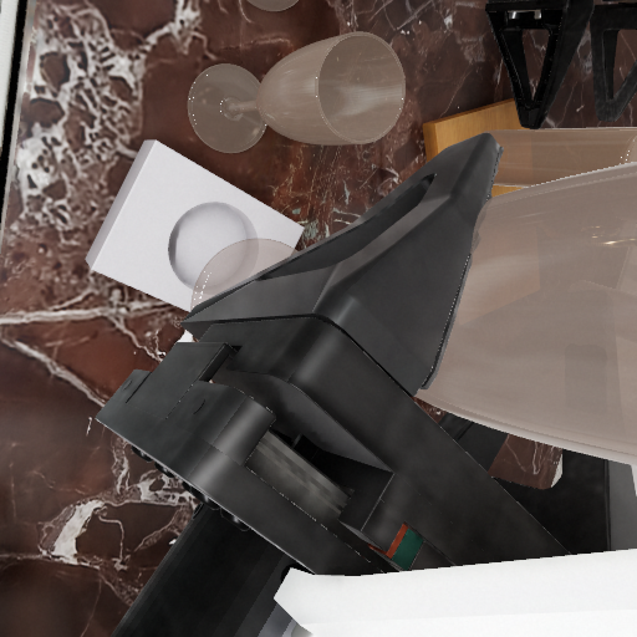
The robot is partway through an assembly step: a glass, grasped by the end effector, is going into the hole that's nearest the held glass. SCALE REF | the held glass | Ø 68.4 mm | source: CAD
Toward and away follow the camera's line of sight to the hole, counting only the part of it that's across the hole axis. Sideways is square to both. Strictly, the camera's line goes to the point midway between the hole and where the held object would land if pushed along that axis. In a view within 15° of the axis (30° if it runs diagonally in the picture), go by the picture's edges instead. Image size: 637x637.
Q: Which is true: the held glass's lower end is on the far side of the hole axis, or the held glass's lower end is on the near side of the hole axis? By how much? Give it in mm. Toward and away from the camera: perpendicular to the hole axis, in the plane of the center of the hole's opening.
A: near side, 30 mm
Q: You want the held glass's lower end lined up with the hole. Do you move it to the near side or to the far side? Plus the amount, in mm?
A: far side, 30 mm
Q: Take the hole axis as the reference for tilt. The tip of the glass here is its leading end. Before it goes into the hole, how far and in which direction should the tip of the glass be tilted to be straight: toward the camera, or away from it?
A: 8° toward the camera
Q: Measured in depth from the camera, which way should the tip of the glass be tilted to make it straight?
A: Toward the camera
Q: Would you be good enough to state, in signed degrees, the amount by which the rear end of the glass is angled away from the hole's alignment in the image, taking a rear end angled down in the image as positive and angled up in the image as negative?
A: -12°
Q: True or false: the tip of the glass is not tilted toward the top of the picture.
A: True
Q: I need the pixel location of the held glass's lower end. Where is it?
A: (261, 310)
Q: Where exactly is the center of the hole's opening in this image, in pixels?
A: (215, 249)
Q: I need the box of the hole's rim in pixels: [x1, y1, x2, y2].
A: [168, 201, 258, 294]
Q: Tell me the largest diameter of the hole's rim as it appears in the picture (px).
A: 93 px
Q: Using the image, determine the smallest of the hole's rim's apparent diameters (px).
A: 89 px
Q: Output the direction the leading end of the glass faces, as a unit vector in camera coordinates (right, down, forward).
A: [-0.45, -0.02, 0.89]
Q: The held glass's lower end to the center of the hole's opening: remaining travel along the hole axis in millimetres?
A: Hard to tell at this size: roughly 182 to 229 mm. A closer look would settle it.
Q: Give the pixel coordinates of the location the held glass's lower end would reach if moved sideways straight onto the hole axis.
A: (325, 308)
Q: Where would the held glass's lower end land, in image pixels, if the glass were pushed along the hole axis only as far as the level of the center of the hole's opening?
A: (170, 248)
